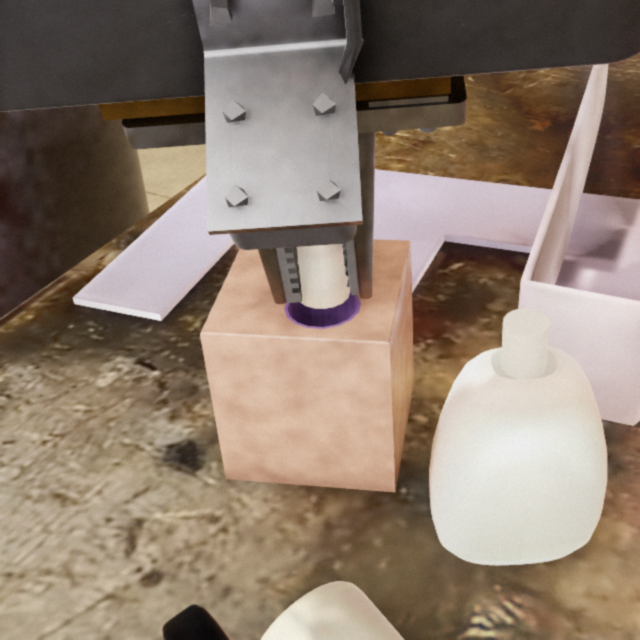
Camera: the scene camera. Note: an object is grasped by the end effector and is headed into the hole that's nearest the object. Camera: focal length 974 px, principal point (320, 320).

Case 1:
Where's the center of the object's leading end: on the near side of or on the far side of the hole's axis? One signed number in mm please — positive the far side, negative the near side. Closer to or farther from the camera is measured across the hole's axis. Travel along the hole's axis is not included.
-1.9
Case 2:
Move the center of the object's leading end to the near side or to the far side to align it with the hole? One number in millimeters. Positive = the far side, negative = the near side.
1.9
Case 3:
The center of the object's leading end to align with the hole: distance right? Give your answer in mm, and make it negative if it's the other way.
-0.5
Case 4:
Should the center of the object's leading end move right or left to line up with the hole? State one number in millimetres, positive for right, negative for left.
-0.5
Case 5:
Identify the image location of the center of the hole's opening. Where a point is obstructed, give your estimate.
(322, 306)
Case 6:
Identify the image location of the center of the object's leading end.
(323, 294)
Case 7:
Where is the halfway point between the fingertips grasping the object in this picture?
(322, 266)
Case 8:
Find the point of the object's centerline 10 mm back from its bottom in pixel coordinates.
(320, 262)
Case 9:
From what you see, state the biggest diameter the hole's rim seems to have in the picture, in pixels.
69 px
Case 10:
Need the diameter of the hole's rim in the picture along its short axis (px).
40 px
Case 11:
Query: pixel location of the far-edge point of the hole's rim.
(320, 286)
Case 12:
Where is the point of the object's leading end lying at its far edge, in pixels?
(322, 279)
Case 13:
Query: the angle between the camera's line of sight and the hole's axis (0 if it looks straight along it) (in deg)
55°
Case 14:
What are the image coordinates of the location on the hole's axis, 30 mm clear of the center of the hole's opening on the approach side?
(314, 211)
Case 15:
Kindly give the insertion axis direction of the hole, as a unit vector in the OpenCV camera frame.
[0.07, 0.81, 0.58]
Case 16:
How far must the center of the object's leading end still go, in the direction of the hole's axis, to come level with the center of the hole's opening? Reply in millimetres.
5.2 mm
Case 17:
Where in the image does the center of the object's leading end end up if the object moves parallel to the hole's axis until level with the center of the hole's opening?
(324, 309)
